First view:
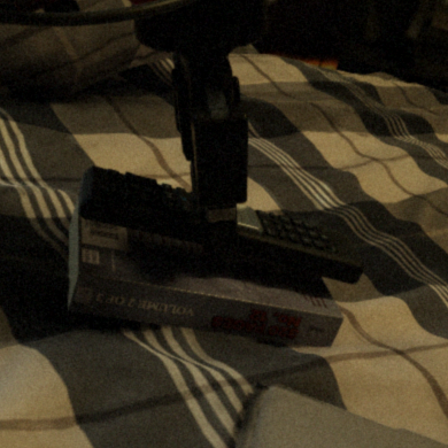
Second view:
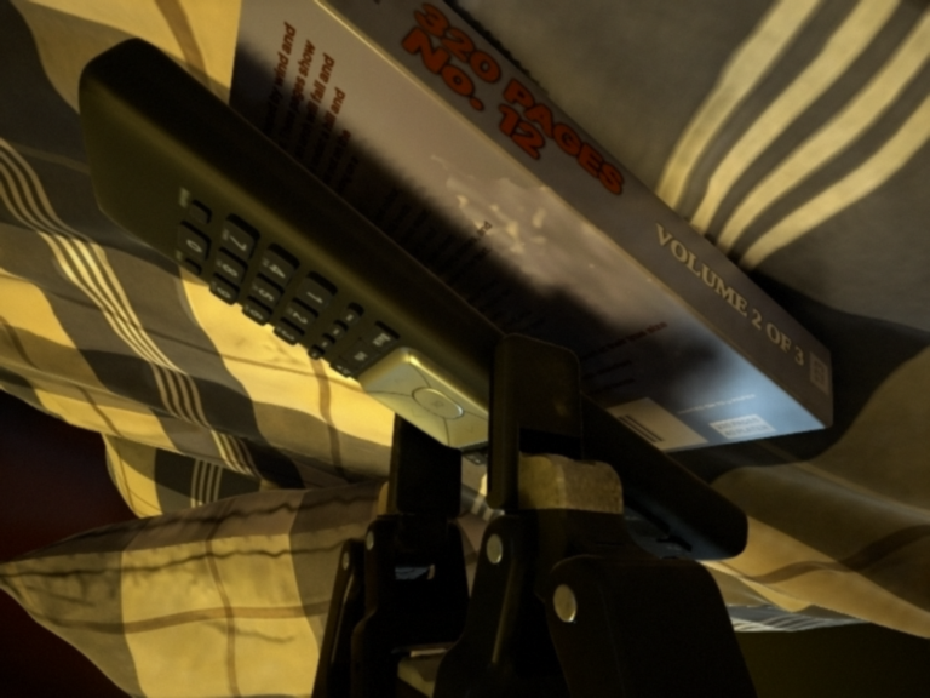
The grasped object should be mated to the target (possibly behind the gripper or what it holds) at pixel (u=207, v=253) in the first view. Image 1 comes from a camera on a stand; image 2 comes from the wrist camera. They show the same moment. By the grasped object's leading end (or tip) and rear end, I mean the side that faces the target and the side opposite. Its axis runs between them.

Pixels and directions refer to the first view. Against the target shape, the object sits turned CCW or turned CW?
CW
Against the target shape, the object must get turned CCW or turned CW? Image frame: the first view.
CCW
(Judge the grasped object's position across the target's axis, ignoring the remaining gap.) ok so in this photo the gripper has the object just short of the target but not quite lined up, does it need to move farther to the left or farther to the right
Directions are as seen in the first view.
farther to the left
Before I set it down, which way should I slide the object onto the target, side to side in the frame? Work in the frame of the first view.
Left
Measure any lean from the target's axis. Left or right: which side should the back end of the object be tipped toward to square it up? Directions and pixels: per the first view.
Left
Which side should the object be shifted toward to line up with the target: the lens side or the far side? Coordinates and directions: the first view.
the far side
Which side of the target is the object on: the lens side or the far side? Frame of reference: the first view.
the lens side
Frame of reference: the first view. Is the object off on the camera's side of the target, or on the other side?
the camera's side
